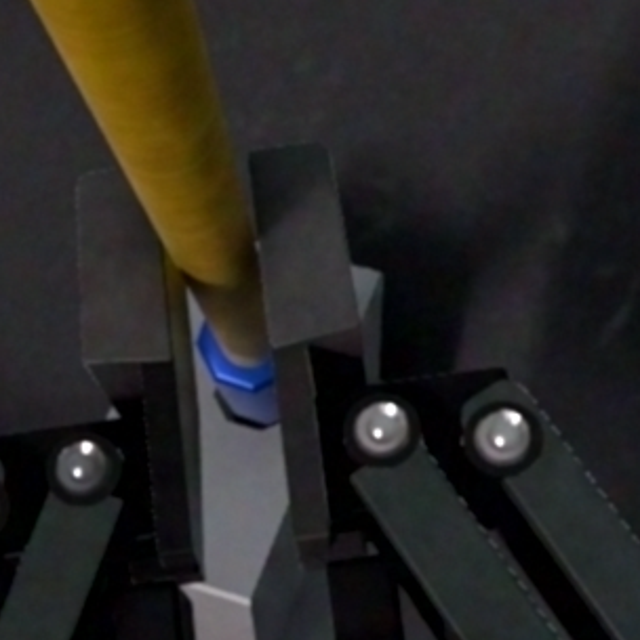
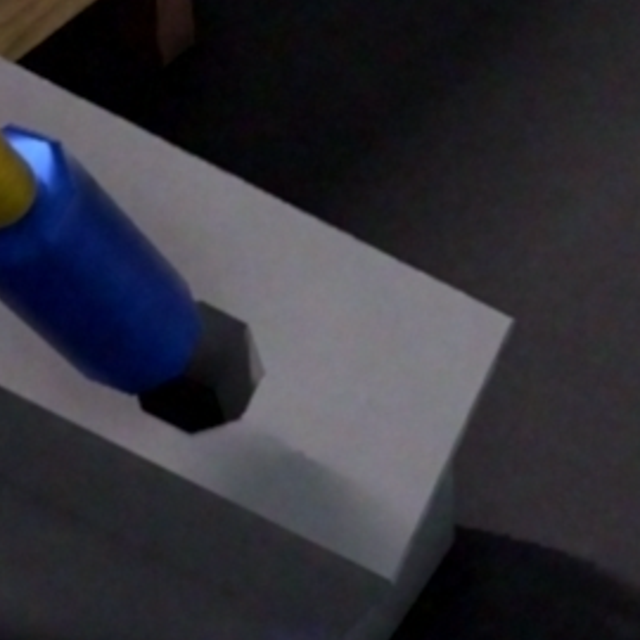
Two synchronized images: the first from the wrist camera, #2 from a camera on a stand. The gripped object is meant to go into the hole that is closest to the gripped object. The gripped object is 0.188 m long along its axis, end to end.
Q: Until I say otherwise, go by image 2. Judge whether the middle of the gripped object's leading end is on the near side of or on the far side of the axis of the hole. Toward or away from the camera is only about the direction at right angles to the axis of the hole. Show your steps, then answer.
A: Image 2: leading end at [141, 334], hole at [195, 366]
Image 1: leading end at [265, 379], hole at [259, 391]
Let g be the gap along the axis, d the offset away from image 2's camera, and s the offset to the right in image 2
s ≈ -7.1 mm
In image 2 it looks 0.8 mm out along the axis: 0.31 g + 0.95 d + 0.04 s = 0.8
In image 1 it looks 1.8 mm out along the axis: 0.54 g + 0.29 d + 0.79 s = 1.8
Solving: g = 15.9 mm, d = -4.0 mm
Answer: Near side
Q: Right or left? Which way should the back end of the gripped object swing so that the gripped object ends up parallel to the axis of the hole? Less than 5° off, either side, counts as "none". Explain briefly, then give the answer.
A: Leading end at [141, 334]
30 mm back along its center line: [42, 235]
If it were straight, that would be at [174, 246]
The difference has a component of 126.3 px left
At about 10.13 px/mm, that's 126.3 / 10.13 = 12.5 mm
Its back end leans asin(12.5 / 30) = 25° that way, so its leading end points right
Answer: Right
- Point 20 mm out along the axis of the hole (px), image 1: [252, 325]
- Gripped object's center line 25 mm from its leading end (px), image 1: [256, 356]
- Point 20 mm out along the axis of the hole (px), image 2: [219, 315]
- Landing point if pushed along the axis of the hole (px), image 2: [126, 374]
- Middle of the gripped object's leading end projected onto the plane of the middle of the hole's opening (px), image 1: [270, 429]
